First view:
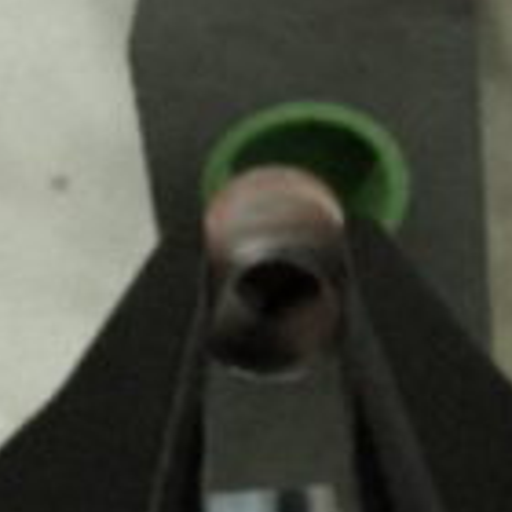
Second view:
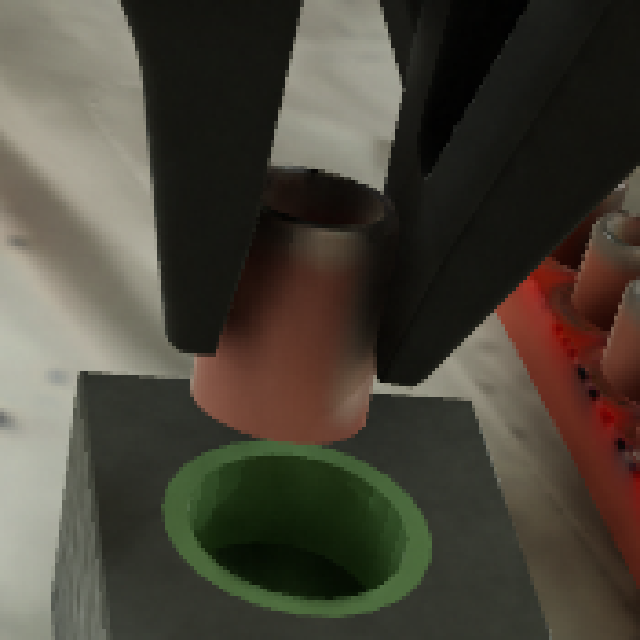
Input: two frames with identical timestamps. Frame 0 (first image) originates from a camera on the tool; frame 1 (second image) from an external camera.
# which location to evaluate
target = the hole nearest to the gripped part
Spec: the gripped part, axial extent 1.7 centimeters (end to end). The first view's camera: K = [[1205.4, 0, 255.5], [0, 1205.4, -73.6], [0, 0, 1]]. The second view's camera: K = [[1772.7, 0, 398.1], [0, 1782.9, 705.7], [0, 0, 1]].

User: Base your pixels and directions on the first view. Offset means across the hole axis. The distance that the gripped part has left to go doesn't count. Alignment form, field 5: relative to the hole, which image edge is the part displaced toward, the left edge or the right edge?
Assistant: Left edge

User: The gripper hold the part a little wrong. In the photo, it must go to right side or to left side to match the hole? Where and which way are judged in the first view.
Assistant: Right side

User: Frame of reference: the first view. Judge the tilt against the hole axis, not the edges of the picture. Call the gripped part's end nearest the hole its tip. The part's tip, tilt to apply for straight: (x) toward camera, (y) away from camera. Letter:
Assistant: x

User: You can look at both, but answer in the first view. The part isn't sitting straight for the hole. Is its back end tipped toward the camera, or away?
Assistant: Toward

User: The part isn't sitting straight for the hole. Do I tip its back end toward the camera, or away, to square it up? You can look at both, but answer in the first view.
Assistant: Away

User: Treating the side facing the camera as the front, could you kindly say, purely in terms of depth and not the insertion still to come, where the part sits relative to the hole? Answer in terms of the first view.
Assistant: In front of it
